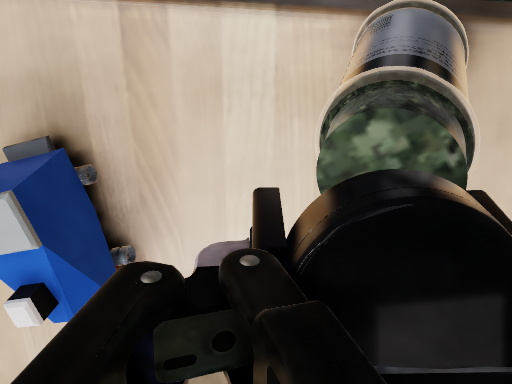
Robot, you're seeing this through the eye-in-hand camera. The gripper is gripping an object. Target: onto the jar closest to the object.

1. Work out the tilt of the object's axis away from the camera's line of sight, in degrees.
27.9°
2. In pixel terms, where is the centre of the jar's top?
(389, 177)
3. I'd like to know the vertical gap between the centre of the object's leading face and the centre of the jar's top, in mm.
41.0 mm
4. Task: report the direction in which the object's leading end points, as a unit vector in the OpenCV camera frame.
[0.01, -0.30, 0.95]
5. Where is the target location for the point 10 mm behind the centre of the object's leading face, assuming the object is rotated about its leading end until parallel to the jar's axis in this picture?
(385, 303)
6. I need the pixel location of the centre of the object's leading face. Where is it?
(389, 275)
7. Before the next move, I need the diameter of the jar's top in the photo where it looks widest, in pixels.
152 px
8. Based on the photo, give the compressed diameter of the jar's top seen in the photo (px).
131 px
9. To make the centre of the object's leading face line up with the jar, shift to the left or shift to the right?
left
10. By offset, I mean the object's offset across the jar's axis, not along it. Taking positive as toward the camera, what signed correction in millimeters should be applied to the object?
+2.9 mm
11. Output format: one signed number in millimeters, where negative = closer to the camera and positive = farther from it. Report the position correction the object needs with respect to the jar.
-2.9
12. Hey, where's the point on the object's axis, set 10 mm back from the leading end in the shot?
(398, 296)
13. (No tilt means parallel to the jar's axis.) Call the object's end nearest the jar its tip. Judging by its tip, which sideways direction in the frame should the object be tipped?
Right
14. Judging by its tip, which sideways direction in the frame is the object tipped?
Left
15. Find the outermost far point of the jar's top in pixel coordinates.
(380, 239)
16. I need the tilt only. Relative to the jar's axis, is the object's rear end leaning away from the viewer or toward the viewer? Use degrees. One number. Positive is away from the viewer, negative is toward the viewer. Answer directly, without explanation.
-12.7
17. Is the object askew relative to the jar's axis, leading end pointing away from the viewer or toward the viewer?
away
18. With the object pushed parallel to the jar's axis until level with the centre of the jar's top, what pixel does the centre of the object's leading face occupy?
(400, 188)
